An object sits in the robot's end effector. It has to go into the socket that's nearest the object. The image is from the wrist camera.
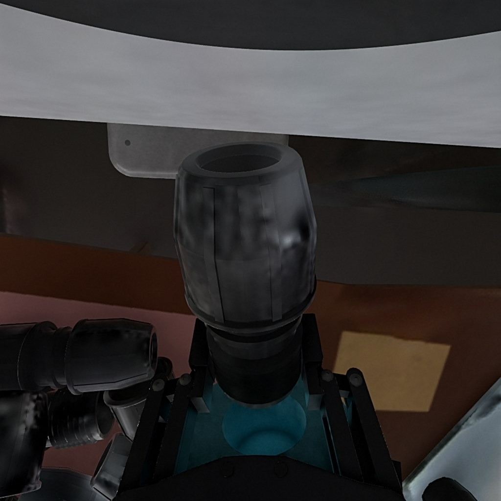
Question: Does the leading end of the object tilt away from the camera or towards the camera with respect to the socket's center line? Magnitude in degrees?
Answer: Away, 20°
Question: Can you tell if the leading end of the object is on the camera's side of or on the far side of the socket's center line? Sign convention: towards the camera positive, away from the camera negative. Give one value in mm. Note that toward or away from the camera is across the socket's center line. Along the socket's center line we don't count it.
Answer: 1
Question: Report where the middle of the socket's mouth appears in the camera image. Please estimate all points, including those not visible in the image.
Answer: (263, 419)
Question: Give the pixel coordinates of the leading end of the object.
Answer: (257, 369)
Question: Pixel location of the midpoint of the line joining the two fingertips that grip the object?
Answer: (255, 333)
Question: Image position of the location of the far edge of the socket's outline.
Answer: (260, 391)
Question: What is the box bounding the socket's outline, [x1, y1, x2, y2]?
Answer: [222, 390, 306, 457]
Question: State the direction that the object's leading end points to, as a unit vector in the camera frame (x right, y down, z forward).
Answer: [0.07, 0.83, 0.56]
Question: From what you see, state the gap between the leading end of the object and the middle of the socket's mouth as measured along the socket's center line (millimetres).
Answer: 28 mm
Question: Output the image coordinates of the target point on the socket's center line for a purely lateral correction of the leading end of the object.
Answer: (257, 368)
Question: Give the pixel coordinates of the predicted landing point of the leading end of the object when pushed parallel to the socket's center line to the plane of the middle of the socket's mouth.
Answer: (263, 420)
